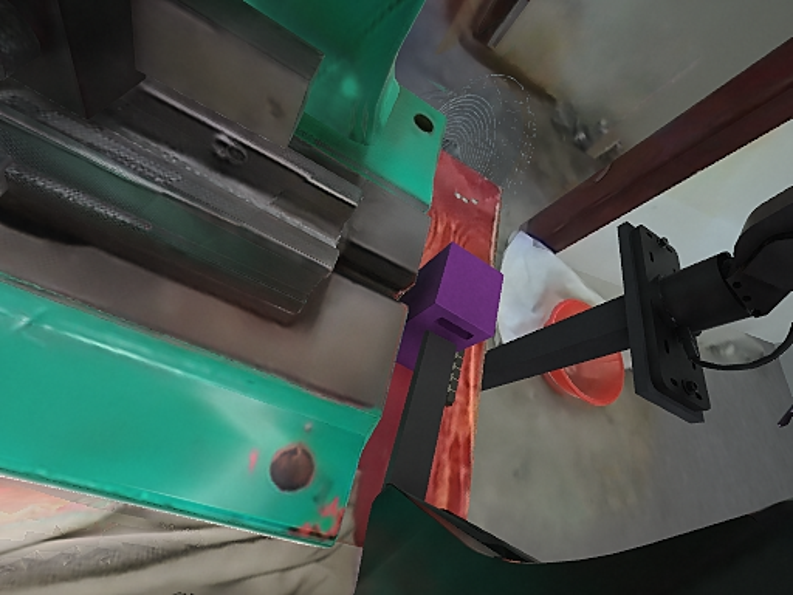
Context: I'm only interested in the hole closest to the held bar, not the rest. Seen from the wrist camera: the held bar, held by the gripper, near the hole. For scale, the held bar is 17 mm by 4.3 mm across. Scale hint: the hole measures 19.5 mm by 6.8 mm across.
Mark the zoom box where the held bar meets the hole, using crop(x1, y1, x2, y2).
crop(320, 240, 550, 470)
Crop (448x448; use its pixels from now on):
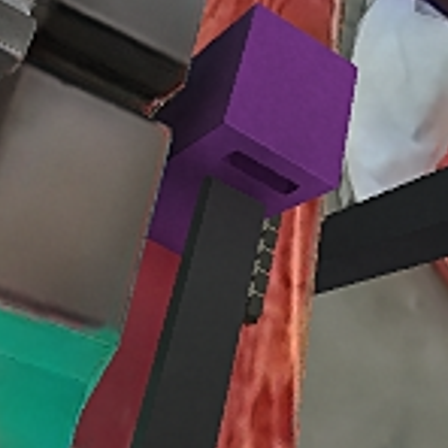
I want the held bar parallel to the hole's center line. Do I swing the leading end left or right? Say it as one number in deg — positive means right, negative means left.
1
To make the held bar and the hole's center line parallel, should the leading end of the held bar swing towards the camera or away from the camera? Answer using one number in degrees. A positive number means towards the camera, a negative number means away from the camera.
1
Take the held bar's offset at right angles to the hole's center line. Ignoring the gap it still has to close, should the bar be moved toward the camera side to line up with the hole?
Yes
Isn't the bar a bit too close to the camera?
No
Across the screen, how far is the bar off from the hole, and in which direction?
4.8 mm to the left
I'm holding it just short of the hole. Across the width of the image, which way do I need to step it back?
To the right.
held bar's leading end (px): (235, 191)
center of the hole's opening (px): (261, 173)
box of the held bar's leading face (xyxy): [202, 173, 266, 208]
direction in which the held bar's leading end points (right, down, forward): [0.27, -0.79, 0.55]
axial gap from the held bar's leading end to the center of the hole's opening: 0.0024 m
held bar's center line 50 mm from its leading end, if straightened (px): (183, 397)
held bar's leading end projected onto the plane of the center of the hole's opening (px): (238, 182)
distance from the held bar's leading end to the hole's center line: 0.0086 m
